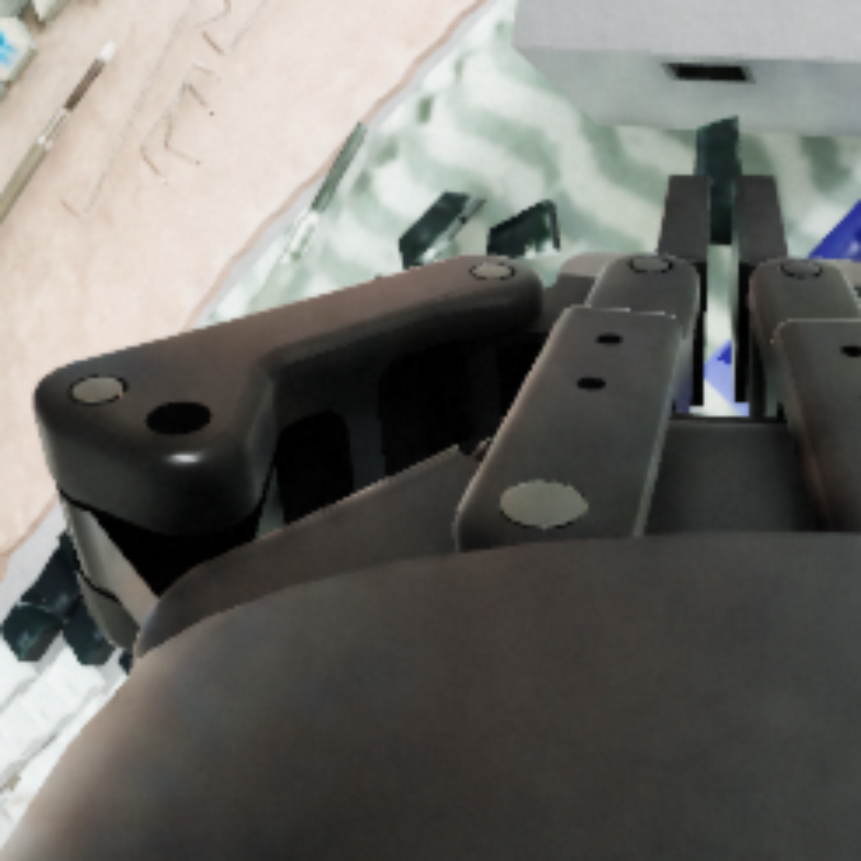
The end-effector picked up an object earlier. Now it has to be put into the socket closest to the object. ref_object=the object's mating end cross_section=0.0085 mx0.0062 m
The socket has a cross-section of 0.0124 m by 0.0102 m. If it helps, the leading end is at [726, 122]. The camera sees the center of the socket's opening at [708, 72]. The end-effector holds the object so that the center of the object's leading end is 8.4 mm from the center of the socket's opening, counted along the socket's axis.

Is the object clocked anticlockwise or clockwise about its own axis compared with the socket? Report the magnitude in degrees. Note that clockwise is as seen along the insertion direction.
Can't tell exactly from this view: probably between 28° clockwise and 4° anticlockwise. I'd look again from closer, or from another side.
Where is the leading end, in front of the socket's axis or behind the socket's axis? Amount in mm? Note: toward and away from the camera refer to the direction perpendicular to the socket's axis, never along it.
Hard to tell from this view: probably between 6 mm in front and 5 mm behind. I'd look again from closer, or from another side.
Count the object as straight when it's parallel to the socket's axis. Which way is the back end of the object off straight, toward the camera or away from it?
Toward the camera, by 14°.
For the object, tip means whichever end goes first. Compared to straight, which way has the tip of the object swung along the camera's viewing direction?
Away from the camera
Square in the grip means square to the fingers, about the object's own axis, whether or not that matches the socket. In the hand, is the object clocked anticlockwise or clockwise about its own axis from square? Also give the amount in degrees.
Unclear from this view: somewhere between 5° clockwise and 28° anticlockwise. A closer look or another angle would help.
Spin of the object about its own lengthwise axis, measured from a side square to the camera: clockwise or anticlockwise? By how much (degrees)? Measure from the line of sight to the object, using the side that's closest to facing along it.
Unclear from this view: probably between 9° clockwise and 24° anticlockwise. A closer look or another angle would help.
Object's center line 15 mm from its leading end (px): [719, 206]
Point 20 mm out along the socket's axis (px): [699, 190]
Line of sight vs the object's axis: 65°
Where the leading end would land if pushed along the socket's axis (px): [729, 73]
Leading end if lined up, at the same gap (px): [704, 121]
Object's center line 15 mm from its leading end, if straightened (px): [720, 212]
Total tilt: 14°
